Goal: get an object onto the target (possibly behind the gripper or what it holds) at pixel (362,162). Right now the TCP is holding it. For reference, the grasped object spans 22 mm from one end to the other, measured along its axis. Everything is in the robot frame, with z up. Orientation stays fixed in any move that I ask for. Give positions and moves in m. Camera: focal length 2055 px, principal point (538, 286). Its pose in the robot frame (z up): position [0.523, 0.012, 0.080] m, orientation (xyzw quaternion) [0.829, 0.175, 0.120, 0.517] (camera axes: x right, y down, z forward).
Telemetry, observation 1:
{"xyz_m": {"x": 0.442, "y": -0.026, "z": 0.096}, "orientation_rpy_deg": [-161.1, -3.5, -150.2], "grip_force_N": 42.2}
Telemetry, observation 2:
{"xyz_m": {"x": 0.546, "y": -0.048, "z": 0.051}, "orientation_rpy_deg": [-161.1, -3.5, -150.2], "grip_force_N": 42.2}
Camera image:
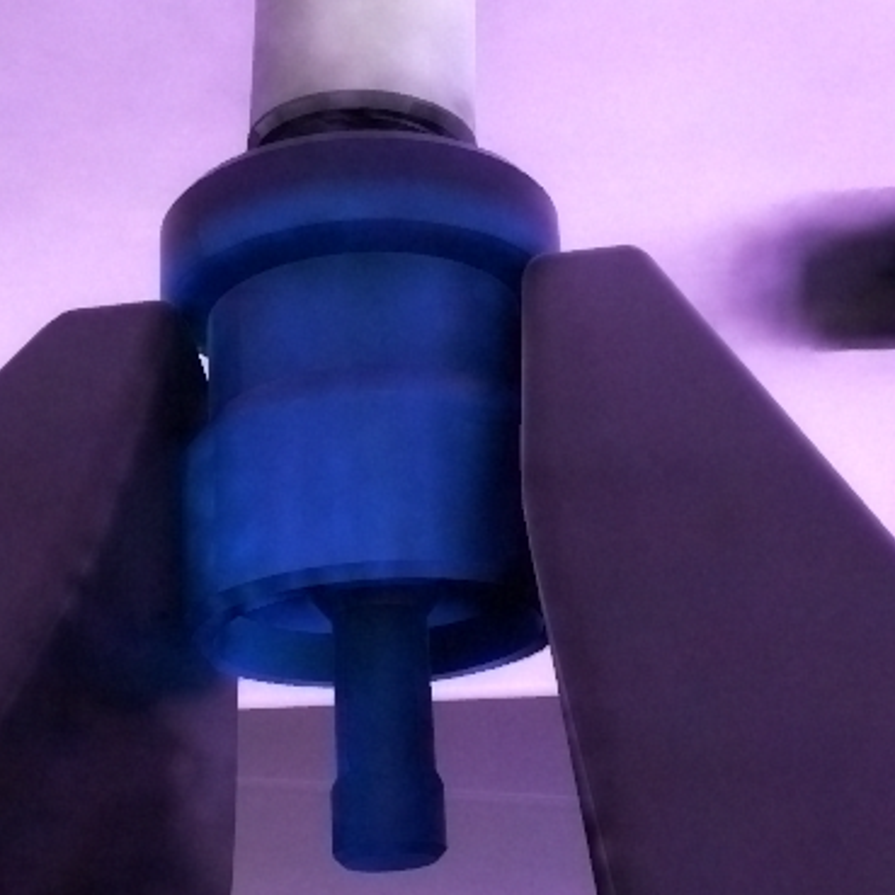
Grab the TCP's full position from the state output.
{"x": 0.546, "y": -0.048, "z": 0.051}

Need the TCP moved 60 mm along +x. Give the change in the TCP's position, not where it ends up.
{"x": 0.060, "y": 0.000, "z": 0.000}

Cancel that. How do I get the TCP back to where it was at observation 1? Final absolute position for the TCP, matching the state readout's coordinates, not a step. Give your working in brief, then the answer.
Now at {"x": 0.546, "y": -0.048, "z": 0.051}
Move by {"x": -0.104, "y": 0.022, "z": 0.045}
x: 0.546 - 0.104 = 0.442
y: -0.048 + 0.022 = -0.026
z: 0.051 + 0.045 = 0.096
=> {"x": 0.442, "y": -0.026, "z": 0.096}
